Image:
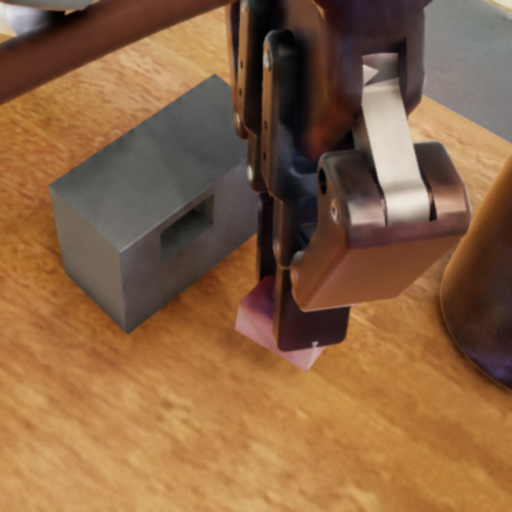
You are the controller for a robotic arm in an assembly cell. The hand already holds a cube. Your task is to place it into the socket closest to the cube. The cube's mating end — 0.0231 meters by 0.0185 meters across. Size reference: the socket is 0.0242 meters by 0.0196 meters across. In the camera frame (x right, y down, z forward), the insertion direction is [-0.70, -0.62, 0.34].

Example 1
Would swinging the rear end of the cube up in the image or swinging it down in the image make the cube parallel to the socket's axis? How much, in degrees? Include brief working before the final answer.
Leading end at x=260, y=292
10 mm back along its center line: x=284, y=311
If it were straight, that would be at x=282, y=312
The difference has a component of 2.3 px up in the image
At about 3.14 px/mm, that's 2.3 / 3.14 = 0.7 mm
Its rear end leans asin(0.7 / 10) = 4° that way, so its leading end points down in the image
Answer: Down, 4 degrees
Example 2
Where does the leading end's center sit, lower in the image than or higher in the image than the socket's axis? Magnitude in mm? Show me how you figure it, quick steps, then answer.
Leading end at x=260, y=292, socket at x=187, y=229
Gap along the axis ≈ 35.1 mm
Pushed straight in, it lands at x=186, y=226
Its miss has a component of 1.1 px up in the image
Scale that way ≈ 2.98 px/mm
Offset = 1.1 / 2.98 = 0.4 mm
Answer: Higher, 0.4 mm
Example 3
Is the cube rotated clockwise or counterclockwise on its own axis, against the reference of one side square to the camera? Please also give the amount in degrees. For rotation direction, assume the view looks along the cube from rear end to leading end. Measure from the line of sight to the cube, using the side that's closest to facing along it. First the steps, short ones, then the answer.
Across its leading end, its midline runs from x=237, y=315 to x=282, y=270
Square to the camera, that would run from x=238, y=321 to x=282, y=264
So it's rolled about 28° clockwise
Answer: Clockwise, 28 degrees
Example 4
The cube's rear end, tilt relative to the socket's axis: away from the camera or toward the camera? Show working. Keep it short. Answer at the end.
If it were straight, the cube would be seen about 72° from end-on
It's seen about 75° from end-on
Its rear end leans 75 - 72 = 3° away from the camera, so its leading end points toward the camera
Answer: Away
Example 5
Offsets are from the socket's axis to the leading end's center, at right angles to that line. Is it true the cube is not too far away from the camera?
Yes
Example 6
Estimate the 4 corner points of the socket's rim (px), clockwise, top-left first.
x=160, y=232, x=214, y=192, x=212, y=225, x=161, y=265
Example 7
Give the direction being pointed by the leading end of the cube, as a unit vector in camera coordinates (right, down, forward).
[-0.77, -0.58, 0.28]
